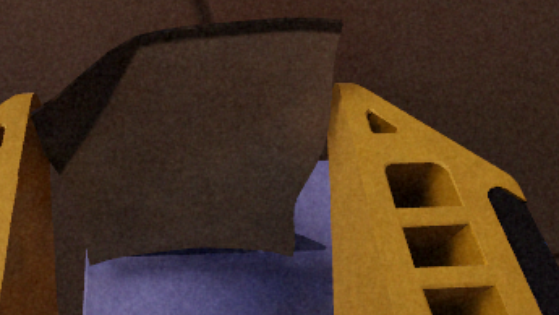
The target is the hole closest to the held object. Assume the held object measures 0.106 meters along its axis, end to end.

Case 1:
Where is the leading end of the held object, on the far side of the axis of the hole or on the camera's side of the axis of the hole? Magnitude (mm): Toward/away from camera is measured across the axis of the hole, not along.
camera's side, 6.9 mm

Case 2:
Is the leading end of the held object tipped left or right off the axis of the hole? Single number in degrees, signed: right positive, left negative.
1
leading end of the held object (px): [191, 254]
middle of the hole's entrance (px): [227, 242]
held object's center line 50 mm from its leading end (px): [193, 176]
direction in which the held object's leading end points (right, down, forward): [-0.03, 0.57, 0.82]
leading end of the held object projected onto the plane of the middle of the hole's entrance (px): [190, 260]
